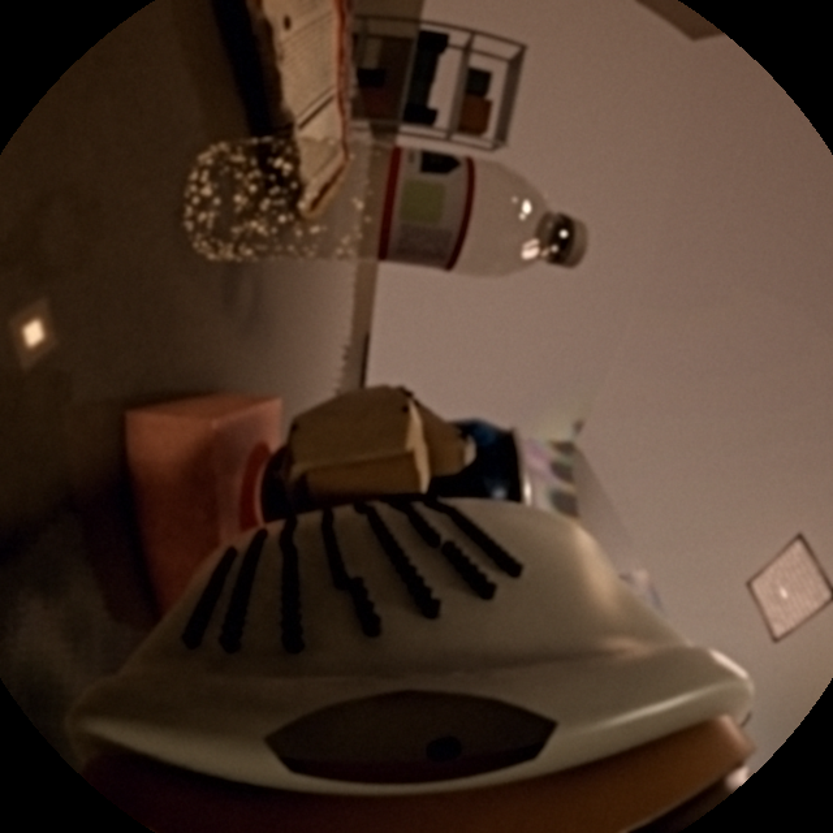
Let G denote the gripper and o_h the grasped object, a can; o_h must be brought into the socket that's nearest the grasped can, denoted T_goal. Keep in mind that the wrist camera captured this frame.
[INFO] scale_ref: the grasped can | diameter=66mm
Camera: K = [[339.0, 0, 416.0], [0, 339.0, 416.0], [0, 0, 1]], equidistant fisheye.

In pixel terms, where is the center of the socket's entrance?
(259, 501)
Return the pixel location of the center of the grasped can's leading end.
(286, 499)
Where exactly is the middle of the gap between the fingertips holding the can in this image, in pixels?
(390, 481)
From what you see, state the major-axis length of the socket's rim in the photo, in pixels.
121
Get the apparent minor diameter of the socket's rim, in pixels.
34
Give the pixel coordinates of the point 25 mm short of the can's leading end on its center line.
(325, 499)
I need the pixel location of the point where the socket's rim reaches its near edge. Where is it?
(239, 499)
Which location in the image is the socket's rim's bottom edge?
(257, 560)
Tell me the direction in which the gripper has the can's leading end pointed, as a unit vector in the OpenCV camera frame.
[-0.97, 0.12, 0.23]
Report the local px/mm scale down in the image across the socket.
1.8
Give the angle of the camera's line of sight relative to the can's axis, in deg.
54
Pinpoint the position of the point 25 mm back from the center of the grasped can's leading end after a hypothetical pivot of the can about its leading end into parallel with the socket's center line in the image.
(331, 503)
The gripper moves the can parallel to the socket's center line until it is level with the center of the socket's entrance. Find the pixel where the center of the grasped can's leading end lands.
(257, 496)
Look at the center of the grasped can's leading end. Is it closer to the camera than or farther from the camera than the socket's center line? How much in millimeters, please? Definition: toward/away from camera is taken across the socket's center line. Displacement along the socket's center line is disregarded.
Hard to tell from this view: somewhere between 10.0 mm closer and 2.0 mm farther. I'd look again from closer, or from another side.
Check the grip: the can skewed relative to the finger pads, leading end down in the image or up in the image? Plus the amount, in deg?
0°
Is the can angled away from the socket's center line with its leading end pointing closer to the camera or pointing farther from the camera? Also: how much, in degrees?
24° farther
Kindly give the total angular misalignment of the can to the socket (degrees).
25
